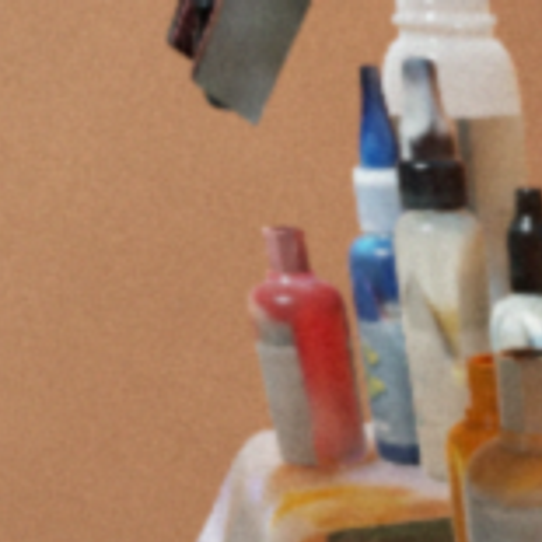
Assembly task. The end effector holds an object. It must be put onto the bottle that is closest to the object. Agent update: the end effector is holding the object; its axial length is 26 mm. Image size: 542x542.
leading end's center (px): (234, 97)

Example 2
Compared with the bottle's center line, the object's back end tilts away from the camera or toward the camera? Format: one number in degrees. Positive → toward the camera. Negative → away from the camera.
19

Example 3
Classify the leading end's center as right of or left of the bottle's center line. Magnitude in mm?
8.0 mm left

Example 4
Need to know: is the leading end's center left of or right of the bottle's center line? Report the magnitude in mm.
8.0 mm left
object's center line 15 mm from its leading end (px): (220, 41)
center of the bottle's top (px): (283, 229)
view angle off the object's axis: 68°
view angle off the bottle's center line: 83°
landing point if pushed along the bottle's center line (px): (260, 228)
